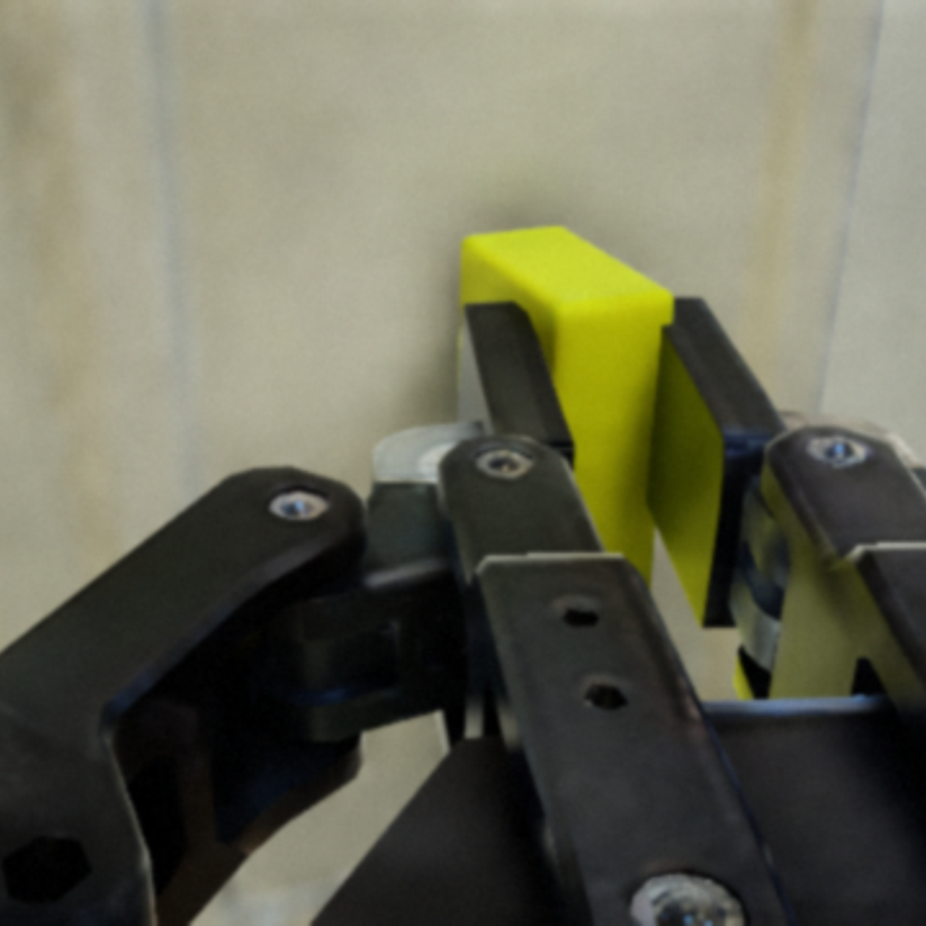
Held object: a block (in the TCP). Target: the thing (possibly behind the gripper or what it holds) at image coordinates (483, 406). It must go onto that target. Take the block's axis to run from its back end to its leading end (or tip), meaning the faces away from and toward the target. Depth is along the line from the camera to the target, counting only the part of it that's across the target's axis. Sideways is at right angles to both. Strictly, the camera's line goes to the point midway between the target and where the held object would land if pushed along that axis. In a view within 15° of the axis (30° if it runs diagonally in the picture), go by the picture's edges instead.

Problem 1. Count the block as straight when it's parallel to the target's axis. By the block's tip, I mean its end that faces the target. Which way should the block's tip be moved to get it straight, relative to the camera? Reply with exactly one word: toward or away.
toward
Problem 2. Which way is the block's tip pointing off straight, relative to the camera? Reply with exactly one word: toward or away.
away
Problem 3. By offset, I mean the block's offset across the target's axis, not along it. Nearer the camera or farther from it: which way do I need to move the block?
Nearer the camera.
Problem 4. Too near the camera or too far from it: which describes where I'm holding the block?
Too far from it.
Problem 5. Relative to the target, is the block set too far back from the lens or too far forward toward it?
Too far back from the lens, 2.8 mm.
